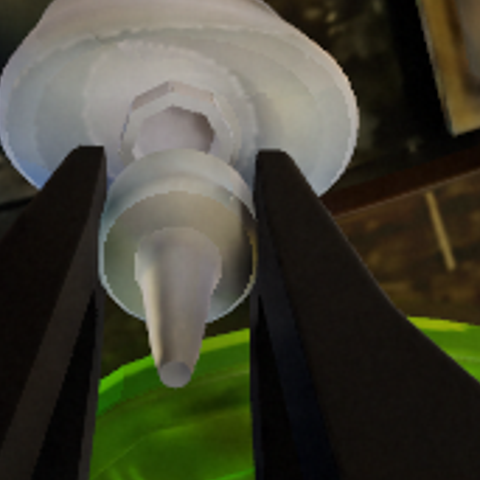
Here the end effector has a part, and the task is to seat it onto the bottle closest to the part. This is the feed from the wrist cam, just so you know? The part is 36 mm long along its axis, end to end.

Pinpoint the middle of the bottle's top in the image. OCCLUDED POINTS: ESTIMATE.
(176, 148)
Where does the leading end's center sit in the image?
(179, 221)
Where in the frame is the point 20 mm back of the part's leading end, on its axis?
(177, 295)
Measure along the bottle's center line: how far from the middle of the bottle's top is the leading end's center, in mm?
Can't tell exactly from nearly end-on: about 0 to 10 mm. A look from the side would help.
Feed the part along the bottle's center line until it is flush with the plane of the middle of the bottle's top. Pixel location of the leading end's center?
(178, 215)
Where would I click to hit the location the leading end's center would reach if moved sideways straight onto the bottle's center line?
(177, 152)
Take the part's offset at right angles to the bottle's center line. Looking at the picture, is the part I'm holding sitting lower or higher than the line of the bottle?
lower
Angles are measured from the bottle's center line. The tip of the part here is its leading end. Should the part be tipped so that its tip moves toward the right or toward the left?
Its tip should move toward the left.
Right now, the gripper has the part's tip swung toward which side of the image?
Right
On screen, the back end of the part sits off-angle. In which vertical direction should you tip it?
Up
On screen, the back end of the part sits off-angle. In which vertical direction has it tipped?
Down
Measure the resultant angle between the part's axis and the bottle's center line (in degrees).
4
